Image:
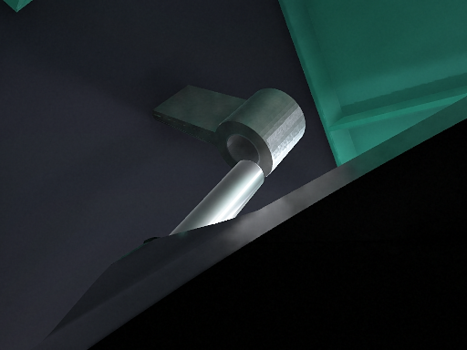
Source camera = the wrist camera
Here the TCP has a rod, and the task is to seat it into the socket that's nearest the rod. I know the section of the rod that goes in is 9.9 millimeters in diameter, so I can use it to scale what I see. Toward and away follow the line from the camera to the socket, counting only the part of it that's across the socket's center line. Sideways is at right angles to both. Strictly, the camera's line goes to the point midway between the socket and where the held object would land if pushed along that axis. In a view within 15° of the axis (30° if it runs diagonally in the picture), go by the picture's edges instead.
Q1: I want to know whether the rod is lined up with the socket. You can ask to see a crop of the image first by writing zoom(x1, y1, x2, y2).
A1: zoom(210, 120, 330, 240)
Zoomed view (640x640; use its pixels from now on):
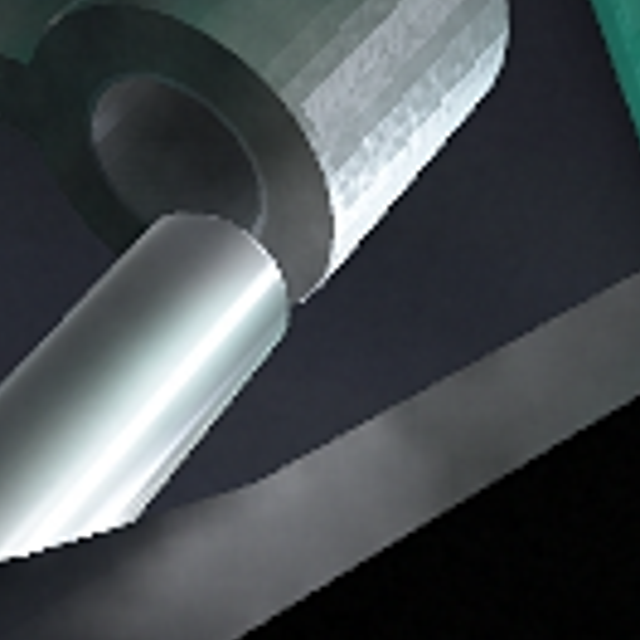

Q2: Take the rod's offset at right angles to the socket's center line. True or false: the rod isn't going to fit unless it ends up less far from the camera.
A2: True

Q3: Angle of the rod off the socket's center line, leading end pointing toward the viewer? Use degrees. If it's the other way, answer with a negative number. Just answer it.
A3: -5

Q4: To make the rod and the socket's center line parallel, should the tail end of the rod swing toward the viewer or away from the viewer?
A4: away

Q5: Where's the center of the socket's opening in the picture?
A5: (174, 166)

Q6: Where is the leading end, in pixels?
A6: (222, 274)

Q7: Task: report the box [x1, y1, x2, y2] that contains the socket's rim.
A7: [92, 79, 260, 248]

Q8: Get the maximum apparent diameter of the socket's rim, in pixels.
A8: 202

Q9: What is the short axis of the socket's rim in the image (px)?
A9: 124

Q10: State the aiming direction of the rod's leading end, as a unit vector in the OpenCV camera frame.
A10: [0.53, -0.57, 0.63]

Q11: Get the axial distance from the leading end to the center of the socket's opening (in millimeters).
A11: 1.3

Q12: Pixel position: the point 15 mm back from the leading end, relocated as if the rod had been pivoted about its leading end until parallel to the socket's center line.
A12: (72, 440)

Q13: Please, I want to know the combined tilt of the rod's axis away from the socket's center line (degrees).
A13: 5
